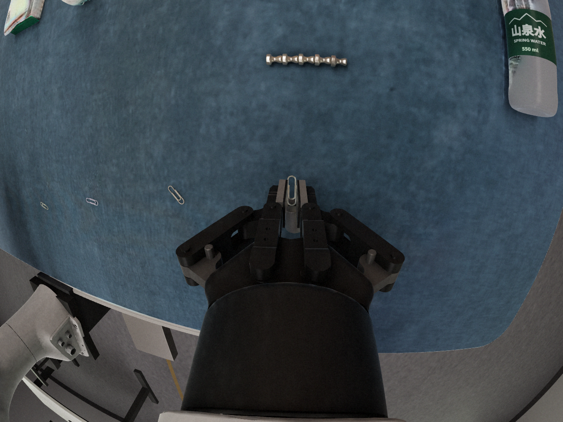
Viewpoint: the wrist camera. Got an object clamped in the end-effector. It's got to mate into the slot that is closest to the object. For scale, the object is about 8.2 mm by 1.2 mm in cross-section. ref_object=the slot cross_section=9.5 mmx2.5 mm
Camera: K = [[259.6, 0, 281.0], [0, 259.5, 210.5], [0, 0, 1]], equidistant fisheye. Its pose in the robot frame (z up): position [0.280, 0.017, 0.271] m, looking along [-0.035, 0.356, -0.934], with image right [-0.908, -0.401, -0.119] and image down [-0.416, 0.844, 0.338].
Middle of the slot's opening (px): (293, 204)
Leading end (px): (291, 205)
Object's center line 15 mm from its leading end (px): (292, 190)
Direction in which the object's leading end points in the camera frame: [0.00, 0.83, 0.56]
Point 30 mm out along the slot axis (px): (291, 177)
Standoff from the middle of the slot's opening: 1 mm
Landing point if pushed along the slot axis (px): (291, 206)

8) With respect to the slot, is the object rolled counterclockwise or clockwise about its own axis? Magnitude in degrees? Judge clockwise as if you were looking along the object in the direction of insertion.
Hard to tell from this view: somewhere between 18.0° clockwise and 17.0° counterclockwise. A closer look or another angle would help.

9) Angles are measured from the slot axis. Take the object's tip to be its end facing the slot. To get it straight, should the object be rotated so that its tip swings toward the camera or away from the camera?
Away from the camera

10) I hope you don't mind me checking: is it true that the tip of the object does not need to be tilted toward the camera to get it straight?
Yes

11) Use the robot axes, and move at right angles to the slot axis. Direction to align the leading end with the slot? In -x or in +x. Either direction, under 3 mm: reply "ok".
ok

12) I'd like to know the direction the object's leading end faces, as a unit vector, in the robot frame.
[-0.36, 0.90, -0.24]

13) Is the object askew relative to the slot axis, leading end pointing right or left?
Left

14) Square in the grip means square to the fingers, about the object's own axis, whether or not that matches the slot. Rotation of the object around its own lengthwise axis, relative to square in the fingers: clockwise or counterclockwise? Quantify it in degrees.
Hard to tell from this view: somewhere between 14.0° clockwise and 21.0° counterclockwise. I'd look again from closer, or from another side.

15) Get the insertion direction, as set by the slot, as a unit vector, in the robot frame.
[-0.39, 0.81, -0.44]
